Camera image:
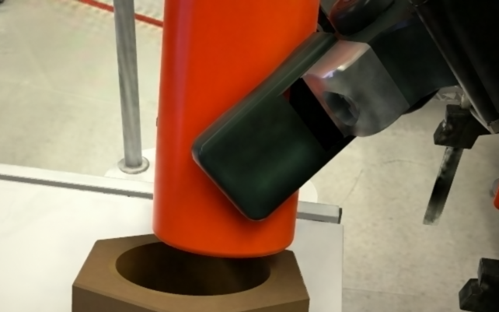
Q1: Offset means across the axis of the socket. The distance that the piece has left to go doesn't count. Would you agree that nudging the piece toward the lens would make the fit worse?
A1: No
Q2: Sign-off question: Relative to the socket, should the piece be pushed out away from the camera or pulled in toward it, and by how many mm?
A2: In toward the camera, 5 mm
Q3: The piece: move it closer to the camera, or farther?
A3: Closer
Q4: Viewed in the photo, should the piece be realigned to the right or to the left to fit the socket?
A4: Left
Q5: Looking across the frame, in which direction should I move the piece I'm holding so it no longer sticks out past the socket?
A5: To the left.
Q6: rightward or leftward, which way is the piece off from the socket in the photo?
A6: rightward
